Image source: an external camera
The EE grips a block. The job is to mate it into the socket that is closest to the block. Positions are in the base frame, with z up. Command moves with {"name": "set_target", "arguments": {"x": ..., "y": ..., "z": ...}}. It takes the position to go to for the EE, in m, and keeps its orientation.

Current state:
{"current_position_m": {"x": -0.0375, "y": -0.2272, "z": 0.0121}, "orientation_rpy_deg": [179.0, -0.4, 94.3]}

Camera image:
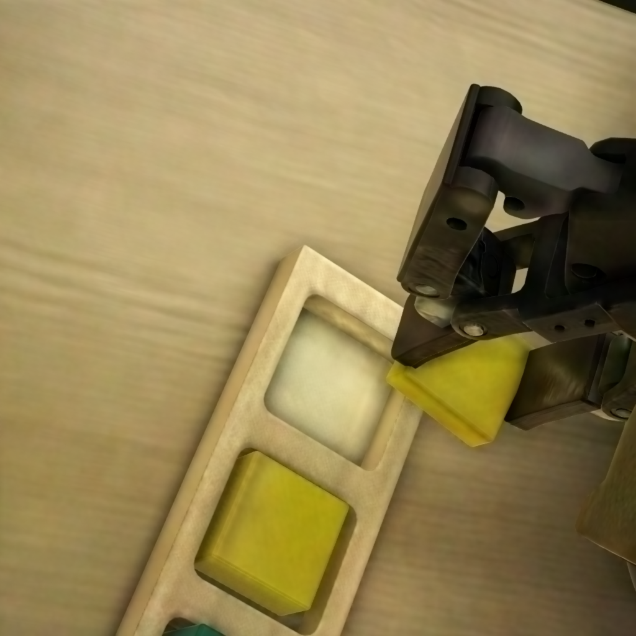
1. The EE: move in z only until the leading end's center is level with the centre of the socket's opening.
{"name": "set_target", "arguments": {"x": -0.0375, "y": -0.2272, "z": -0.0093}}
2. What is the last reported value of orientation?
[179.0, -0.4, 94.3]
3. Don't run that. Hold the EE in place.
{"name": "set_target", "arguments": {"x": -0.0375, "y": -0.2272, "z": 0.0121}}
